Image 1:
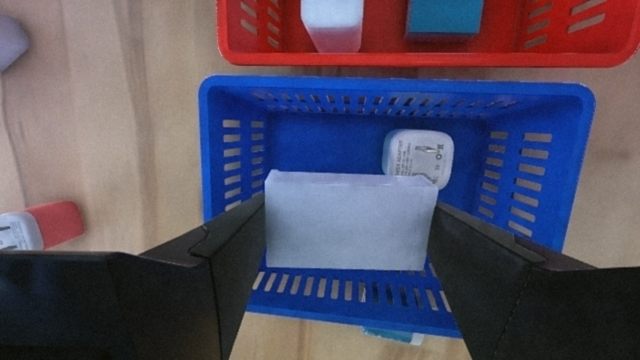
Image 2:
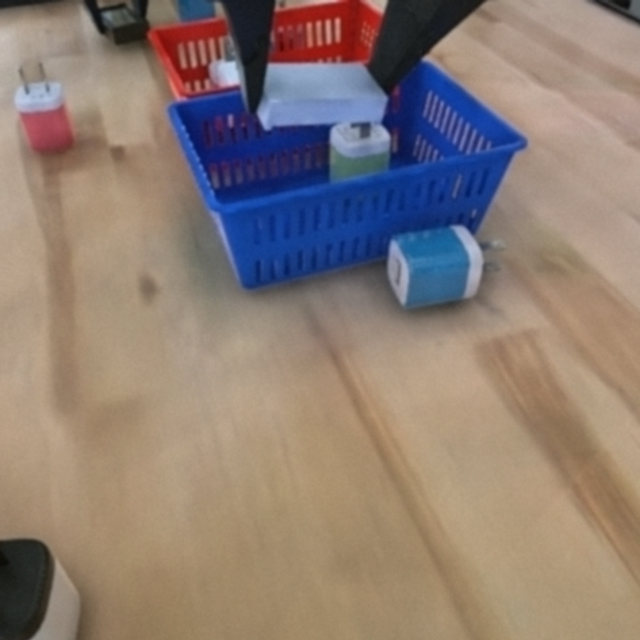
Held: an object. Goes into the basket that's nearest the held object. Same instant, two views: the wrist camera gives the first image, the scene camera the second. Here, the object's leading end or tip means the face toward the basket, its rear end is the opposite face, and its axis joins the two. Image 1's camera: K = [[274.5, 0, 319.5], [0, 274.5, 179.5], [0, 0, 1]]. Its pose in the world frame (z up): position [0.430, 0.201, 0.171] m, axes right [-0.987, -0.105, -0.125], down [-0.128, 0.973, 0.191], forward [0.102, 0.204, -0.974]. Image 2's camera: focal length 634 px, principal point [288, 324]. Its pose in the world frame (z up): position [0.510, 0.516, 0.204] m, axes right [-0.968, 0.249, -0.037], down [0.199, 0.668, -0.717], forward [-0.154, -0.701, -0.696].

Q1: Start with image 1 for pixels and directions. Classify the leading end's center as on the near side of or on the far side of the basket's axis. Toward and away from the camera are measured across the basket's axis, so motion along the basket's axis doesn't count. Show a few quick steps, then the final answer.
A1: Image 1: leading end at [344, 211], basket at [371, 214]
Image 2: leading end at [313, 109], basket at [336, 121]
Let g be the gap along the axis, d the offset away from image 1's camera, and s the offset to the right in image 1
s ≈ -10.8 mm
In image 1 it looks -2.8 mm out along the axis: 0.31 g + 0.94 d + 0.14 s = -2.8
In image 2 it looks 5.8 mm out along the axis: 0.89 g - 0.4 d + 0.21 s = 5.8
Solving: g = 7.4 mm, d = -3.8 mm
Answer: near side

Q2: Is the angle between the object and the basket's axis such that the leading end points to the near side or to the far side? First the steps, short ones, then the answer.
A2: If it were straight, the object would be seen about 18° from end-on
It's seen about 26° from end-on
Its rear end leans 26 - 18 = 8° to the far side, so its leading end points to the near side
Answer: near side

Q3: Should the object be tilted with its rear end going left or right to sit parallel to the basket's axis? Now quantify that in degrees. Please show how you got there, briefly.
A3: Leading end at [344, 211]
10 mm back along its center line: [347, 223]
If it were straight, that would be at [343, 219]
The difference has a component of 3.7 px right
At about 2.74 px/mm, that's 3.7 / 2.74 = 1.4 mm
Its rear end leans asin(1.4 / 10) = 8° that way, so its leading end points left
Answer: left, 8°
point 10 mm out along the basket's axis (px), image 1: [372, 222]
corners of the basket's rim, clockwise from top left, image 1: [205, 84], [586, 94], [532, 340], [214, 301]
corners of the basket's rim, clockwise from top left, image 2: [172, 104], [422, 60], [523, 141], [218, 205]
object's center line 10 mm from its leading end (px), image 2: [316, 90]
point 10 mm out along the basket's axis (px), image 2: [336, 102]
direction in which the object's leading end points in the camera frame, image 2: [-0.14, 0.66, 0.74]
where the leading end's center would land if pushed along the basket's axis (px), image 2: [313, 123]
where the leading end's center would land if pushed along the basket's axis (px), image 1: [345, 206]

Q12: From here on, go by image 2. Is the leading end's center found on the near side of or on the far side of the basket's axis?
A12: near side

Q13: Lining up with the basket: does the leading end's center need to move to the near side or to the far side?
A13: far side

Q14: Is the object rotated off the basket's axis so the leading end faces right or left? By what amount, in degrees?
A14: left, 11°

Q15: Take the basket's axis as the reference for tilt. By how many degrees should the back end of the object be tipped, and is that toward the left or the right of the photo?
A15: 11°, toward the left.
